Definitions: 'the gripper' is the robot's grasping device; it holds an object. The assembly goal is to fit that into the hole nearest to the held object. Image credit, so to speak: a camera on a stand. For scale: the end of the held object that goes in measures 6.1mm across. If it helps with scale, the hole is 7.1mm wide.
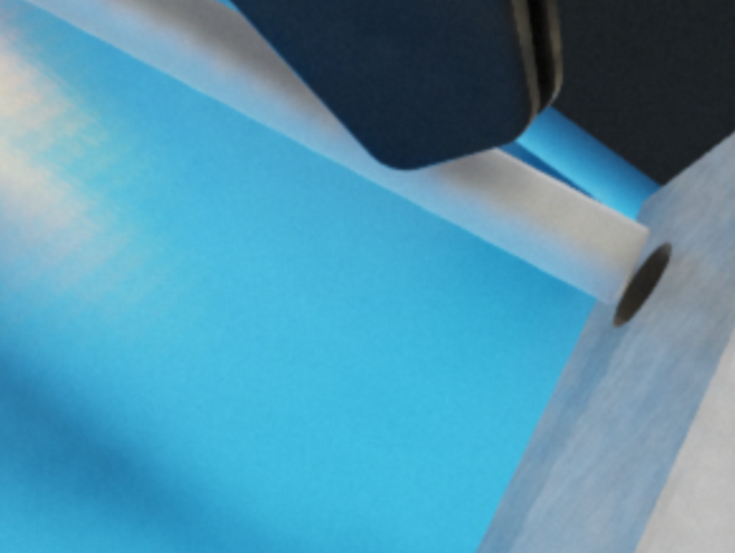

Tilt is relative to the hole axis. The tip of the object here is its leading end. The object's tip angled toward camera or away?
toward
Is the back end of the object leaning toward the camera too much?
No
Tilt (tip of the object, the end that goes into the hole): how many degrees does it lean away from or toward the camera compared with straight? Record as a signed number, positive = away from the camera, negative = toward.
-13°
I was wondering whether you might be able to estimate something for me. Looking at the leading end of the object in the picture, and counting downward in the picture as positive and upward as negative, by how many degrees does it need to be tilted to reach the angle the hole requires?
+5°
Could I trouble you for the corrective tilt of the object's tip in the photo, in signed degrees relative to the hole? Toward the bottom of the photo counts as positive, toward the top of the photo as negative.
+5°
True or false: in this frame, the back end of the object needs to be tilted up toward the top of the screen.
True
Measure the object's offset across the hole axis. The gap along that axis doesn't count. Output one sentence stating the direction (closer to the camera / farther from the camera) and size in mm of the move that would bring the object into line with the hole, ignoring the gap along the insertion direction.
Move it 1.7 mm closer to the camera.
